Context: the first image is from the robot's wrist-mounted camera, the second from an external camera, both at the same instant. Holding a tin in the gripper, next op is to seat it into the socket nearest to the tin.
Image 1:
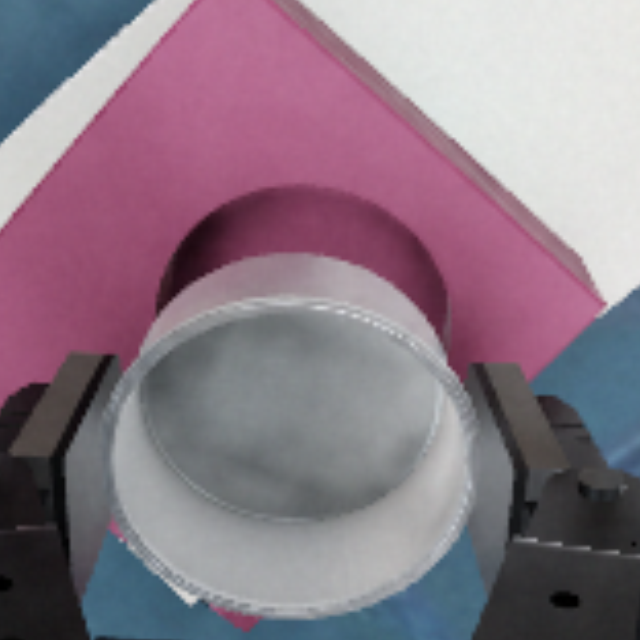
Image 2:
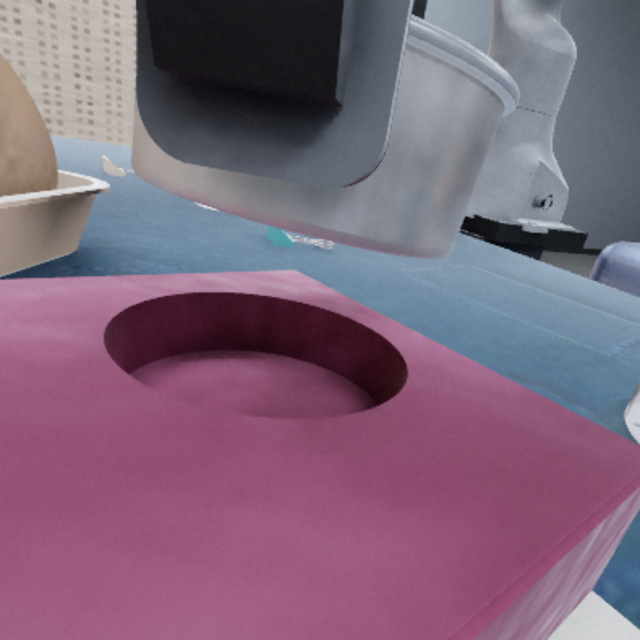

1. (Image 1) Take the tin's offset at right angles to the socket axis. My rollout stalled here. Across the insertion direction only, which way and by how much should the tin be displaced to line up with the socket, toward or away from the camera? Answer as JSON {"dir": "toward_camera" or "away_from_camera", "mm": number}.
{"dir": "toward_camera", "mm": 2.5}

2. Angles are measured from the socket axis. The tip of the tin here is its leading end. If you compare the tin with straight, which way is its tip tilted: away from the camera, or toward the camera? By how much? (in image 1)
Toward the camera, 3 degrees

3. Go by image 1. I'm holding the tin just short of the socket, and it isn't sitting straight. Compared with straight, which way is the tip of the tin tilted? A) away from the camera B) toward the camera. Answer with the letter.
B

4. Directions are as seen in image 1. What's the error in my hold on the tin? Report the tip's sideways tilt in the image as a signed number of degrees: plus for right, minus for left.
-5°
